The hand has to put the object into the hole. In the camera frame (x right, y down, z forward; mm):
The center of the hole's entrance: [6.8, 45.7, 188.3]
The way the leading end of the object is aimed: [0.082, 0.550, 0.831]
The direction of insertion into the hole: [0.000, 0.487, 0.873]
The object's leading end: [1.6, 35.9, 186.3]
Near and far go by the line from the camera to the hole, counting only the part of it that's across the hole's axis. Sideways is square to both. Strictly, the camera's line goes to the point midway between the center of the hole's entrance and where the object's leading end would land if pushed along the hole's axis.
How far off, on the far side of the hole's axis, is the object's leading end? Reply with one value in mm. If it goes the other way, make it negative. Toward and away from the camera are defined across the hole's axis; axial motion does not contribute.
7.1
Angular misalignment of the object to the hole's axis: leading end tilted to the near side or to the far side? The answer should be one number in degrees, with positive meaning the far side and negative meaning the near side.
-4
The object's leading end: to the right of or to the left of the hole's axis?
left
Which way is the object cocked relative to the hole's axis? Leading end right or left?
right
